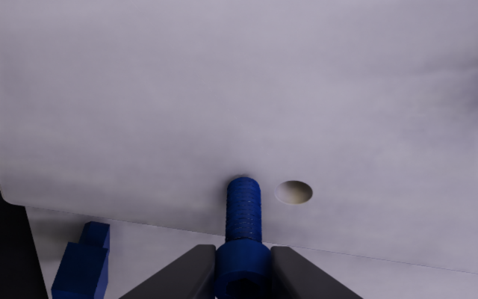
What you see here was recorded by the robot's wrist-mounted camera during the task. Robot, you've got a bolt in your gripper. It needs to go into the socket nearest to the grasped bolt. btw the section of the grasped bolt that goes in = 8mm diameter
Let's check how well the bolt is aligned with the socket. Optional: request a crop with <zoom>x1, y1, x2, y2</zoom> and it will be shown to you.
<zoom>110, 59, 350, 299</zoom>
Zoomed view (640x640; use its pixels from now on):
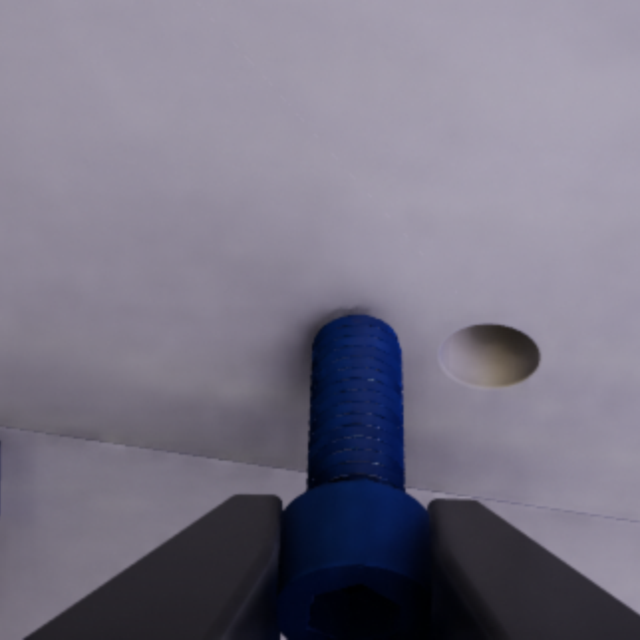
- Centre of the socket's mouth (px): (489, 357)
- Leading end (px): (357, 347)
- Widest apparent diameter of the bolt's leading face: 90 px
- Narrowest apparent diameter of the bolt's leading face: 64 px
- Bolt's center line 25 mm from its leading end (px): (355, 578)
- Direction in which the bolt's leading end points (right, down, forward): [0.01, -0.65, 0.76]
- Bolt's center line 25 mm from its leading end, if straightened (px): (332, 593)
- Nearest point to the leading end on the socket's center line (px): (489, 374)
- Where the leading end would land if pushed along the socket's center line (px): (358, 330)

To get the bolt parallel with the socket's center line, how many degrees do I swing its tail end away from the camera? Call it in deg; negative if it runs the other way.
5

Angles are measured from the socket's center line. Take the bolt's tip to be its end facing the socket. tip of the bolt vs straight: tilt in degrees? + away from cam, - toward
+5°

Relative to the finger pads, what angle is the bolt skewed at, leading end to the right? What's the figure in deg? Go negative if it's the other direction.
0

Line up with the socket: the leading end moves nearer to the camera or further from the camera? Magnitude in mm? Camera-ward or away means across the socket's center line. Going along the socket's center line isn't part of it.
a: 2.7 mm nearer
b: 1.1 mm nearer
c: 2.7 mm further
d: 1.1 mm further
c

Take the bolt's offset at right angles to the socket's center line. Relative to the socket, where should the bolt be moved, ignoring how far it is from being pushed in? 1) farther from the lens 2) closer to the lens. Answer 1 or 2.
1

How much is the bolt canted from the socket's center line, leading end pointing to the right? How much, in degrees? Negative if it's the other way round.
-4

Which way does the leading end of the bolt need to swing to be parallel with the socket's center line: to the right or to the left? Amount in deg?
Right, 4°
